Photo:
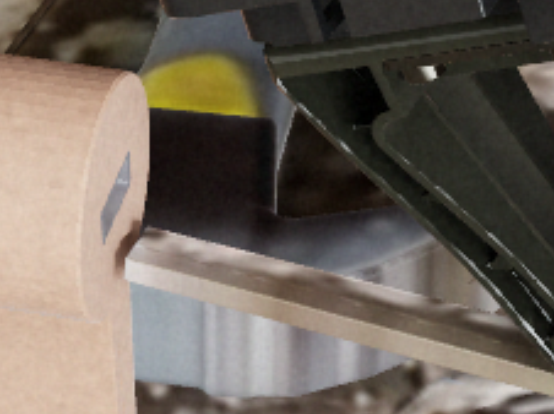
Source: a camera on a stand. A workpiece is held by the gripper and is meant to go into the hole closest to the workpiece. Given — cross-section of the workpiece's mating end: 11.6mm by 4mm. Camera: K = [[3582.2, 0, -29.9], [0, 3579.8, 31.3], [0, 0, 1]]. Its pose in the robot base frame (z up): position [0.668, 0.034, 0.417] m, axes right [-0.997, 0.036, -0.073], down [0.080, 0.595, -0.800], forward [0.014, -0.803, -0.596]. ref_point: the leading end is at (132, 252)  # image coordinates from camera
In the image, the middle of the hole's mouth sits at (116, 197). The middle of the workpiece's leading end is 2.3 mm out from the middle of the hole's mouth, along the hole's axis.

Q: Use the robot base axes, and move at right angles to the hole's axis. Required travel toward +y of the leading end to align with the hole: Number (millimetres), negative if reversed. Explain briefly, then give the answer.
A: Move toward the bottom of the picture ≈ -7.7 mm, along [0.22, 0.62, -0.75]
Move away from the viewer ≈ -5.8 mm, along [-0.25, -0.71, -0.66]
y: -7.7 × 0.62 + -5.8 × -0.71 = -0.7 mm
So: -0.7

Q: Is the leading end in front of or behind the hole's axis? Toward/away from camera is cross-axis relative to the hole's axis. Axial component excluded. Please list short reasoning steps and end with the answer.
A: Leading end at (132, 252), hole at (116, 197)
Gap along the axis ≈ 2.3 mm
Pushed straight in, it lands at (117, 249)
Its miss has a component of 9.4 px away from the viewer
Scale that way ≈ 1.6 px/mm
Offset = 9.4 / 1.6 = 5.9 mm
So: behind

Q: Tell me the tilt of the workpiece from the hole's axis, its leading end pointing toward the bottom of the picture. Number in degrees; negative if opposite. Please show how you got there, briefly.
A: Leading end at (132, 252)
50 mm back along its center line: (452, 335)
If it were straight, that would be at (462, 301)
The difference has a component of 34.8 px toward the bottom of the picture
At about 6.87 px/mm, that's 34.8 / 6.87 = 5.1 mm
Its rear end leans asin(5.1 / 50) = 6° that way, so its leading end points toward the top of the picture
So: -6

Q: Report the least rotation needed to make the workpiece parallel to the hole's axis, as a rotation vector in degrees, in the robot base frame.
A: [1, 2, 6]

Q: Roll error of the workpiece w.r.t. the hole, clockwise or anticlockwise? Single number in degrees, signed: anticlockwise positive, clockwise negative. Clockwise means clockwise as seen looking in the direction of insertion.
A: -12

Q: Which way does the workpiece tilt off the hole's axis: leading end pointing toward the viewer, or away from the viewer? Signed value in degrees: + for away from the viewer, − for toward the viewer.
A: 3

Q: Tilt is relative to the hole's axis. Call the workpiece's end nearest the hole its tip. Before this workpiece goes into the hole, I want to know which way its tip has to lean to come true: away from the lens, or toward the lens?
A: Toward the lens

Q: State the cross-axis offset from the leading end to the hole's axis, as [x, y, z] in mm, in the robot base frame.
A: [-0.2, -0.6, 9.6]
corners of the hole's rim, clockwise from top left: (126, 157), (128, 184), (105, 238), (103, 210)
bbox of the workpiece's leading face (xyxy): [118, 224, 146, 279]
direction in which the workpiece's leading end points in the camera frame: [-0.91, -0.22, 0.34]
